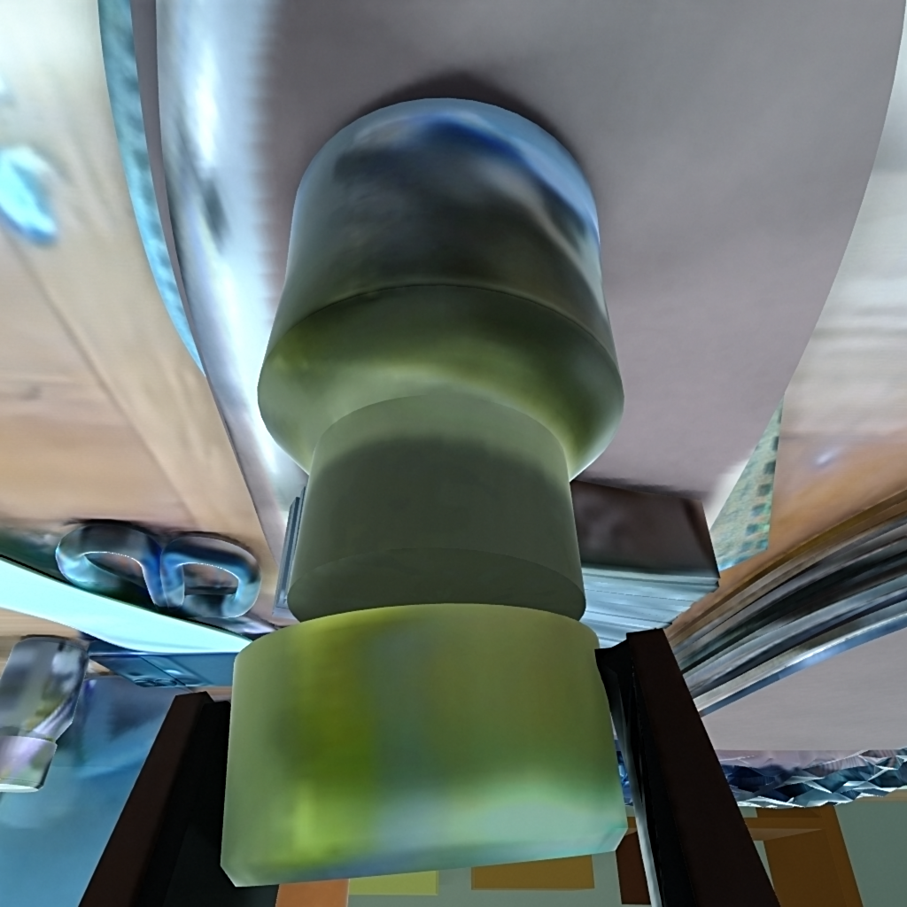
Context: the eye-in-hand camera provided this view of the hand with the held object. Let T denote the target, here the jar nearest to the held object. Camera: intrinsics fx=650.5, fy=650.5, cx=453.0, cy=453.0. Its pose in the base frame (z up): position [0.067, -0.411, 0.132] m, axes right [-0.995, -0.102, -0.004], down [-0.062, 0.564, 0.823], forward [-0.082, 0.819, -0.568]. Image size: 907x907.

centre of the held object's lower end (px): (421, 663)
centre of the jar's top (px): (436, 612)
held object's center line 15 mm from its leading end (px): (428, 790)
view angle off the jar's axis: 69 degrees
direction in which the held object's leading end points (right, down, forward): [-0.08, -0.85, 0.52]
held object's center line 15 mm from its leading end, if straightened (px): (418, 789)
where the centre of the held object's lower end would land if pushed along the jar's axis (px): (423, 625)
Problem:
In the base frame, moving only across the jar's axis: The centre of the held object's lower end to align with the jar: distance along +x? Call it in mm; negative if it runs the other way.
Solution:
-1
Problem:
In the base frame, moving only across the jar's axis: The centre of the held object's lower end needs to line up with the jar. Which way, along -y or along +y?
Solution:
-y
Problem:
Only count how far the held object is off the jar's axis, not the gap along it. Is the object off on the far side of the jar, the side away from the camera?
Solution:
Yes
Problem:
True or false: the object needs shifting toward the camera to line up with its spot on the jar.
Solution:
True
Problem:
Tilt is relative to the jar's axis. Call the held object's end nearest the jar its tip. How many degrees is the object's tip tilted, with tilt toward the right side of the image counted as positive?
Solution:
-5°
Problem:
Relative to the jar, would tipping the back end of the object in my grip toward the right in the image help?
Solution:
No
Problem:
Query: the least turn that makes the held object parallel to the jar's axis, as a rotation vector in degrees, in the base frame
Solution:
[3, 5, 0]
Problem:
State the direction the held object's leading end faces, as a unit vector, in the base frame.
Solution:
[0.09, -0.04, -1.00]
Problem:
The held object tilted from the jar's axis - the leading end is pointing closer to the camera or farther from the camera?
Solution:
closer
